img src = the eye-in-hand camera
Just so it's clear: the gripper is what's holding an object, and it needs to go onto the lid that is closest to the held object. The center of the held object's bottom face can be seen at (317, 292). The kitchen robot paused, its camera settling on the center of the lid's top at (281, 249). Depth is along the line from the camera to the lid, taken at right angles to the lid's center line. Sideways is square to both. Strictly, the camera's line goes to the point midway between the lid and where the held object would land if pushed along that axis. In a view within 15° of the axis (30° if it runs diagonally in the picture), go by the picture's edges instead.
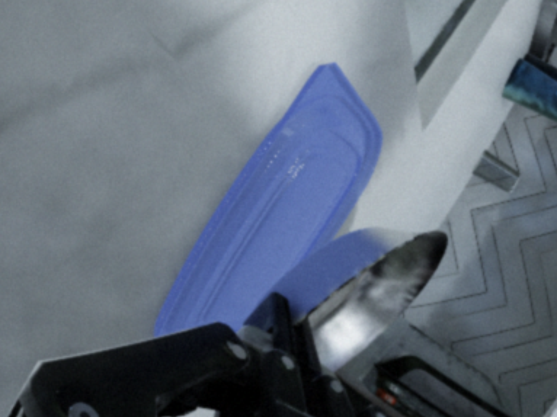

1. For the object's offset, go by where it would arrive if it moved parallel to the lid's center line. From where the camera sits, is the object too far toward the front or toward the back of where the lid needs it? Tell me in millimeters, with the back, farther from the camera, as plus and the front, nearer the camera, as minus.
+20 mm
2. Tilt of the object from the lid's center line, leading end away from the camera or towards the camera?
Away
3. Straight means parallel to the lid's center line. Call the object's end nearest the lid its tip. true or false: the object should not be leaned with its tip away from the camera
true
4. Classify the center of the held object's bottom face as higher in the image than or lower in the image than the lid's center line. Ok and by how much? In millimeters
Lower, 6 mm
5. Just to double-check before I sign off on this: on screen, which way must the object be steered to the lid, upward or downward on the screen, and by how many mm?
Upward, 6 mm
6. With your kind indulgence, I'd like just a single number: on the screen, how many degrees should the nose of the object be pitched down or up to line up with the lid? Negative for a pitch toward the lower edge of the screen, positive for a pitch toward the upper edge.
-10°
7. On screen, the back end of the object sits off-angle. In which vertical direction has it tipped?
Down
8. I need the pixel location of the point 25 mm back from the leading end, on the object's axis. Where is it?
(348, 327)
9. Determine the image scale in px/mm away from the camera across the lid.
0.8
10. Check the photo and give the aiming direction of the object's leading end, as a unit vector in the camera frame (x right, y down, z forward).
[-0.62, -0.57, 0.54]
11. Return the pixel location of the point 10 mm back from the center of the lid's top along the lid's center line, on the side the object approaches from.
(296, 261)
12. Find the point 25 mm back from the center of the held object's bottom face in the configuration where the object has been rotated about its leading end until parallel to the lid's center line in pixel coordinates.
(355, 321)
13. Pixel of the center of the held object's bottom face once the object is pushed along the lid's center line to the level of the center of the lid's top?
(285, 266)
